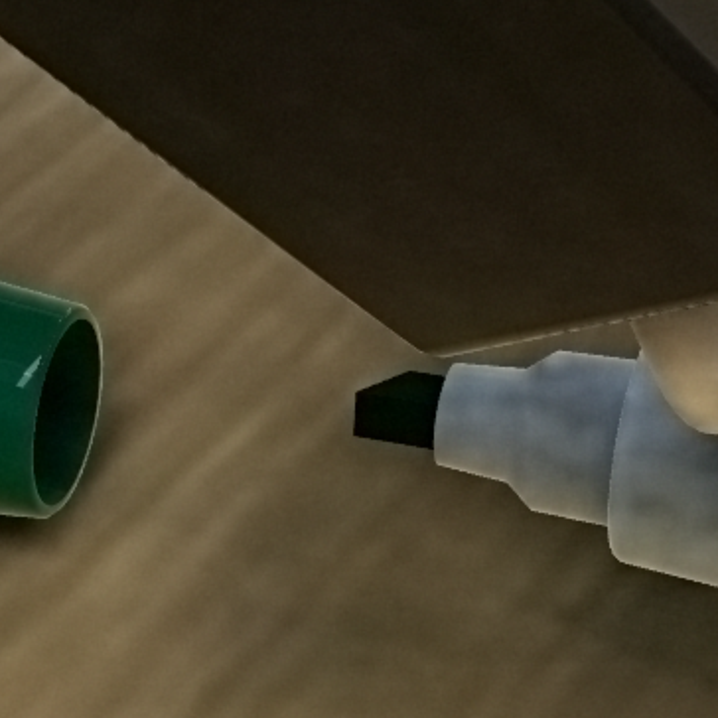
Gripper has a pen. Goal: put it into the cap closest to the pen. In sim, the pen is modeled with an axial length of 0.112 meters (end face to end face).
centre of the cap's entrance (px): (67, 412)
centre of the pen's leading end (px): (360, 405)
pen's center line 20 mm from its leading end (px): (643, 453)
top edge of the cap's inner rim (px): (84, 319)
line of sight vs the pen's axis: 76°
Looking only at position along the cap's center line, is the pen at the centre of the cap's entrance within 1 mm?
no
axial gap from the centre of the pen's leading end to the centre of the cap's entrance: 20.7 mm
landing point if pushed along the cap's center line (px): (84, 355)
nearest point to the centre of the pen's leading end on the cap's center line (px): (344, 464)
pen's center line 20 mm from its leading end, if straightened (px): (643, 457)
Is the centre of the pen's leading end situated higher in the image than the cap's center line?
yes
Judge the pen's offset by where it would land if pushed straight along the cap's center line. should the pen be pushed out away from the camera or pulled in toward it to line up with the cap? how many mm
pulled in toward the camera, 1.6 mm
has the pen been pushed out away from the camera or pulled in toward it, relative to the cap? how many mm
pushed out away from the camera, 1.6 mm
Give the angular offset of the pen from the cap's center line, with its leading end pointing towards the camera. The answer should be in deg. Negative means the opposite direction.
-1
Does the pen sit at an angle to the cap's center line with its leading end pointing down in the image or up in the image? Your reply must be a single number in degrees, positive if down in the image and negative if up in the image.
+1
